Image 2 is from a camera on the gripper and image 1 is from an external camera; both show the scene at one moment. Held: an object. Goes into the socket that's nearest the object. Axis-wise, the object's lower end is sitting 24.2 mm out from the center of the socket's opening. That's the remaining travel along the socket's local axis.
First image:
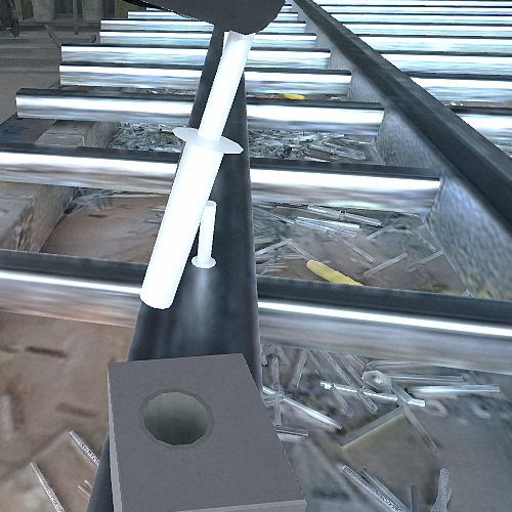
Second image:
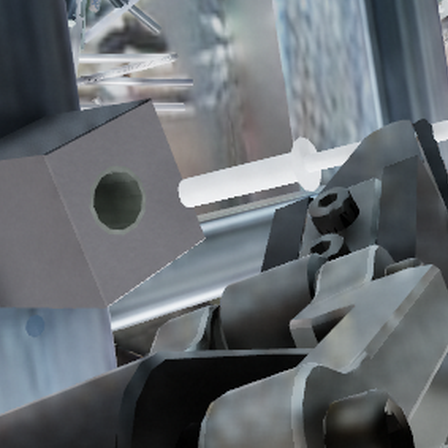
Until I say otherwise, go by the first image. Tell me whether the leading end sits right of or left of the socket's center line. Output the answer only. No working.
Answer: left

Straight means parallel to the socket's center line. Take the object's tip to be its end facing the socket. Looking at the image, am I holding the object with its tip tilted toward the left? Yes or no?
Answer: Yes

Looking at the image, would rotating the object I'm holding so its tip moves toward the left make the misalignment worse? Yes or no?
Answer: Yes

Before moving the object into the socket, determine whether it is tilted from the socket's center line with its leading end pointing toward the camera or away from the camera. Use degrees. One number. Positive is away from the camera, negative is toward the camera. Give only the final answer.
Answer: -5

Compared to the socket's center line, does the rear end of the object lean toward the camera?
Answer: no

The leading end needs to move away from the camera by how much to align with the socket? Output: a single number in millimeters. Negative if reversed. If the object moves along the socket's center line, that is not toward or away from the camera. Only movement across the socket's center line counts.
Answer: -0.9

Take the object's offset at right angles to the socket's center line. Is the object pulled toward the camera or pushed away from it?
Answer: pushed
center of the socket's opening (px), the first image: (175, 417)
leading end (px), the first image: (155, 298)
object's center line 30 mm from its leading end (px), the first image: (223, 91)
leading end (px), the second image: (187, 193)
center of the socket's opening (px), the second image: (118, 200)
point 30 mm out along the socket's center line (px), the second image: (229, 190)
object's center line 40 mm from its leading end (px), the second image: (392, 142)
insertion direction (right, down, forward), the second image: [-0.79, 0.13, 0.59]
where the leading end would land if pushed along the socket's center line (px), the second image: (99, 200)
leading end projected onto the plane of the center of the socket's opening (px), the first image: (151, 410)
